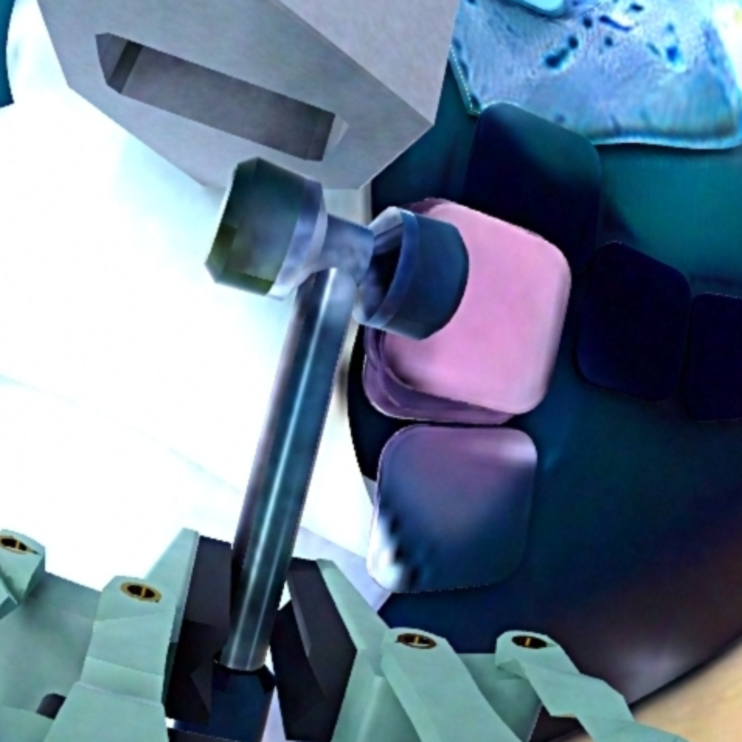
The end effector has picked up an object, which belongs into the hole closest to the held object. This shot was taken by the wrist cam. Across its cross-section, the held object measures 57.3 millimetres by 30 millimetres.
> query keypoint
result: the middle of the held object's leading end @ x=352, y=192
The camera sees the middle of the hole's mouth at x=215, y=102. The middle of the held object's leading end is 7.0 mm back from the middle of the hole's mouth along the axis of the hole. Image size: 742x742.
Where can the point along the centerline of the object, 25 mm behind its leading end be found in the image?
x=326, y=294
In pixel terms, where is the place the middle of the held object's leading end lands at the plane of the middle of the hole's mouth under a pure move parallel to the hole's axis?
x=359, y=166
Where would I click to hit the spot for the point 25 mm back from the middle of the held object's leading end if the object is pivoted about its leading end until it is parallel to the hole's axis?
x=325, y=293
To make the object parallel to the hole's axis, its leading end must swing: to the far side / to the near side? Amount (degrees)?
1° to the far side
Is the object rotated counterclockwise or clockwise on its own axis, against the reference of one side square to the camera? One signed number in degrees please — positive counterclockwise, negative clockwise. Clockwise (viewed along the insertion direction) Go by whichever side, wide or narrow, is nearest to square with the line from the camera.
-15
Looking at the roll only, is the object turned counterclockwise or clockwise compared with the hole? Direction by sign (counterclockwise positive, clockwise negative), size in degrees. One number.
-3
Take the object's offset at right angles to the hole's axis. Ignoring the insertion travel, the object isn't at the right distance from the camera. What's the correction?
Bring it closer to the camera.
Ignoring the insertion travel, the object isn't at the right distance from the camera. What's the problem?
It's too far from the camera.
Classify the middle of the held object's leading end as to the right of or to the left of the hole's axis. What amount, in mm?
36 mm right
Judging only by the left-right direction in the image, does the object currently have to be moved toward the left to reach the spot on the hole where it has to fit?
Yes
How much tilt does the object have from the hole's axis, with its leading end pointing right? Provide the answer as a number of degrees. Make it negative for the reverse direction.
-1
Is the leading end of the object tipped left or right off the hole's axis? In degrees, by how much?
1° left
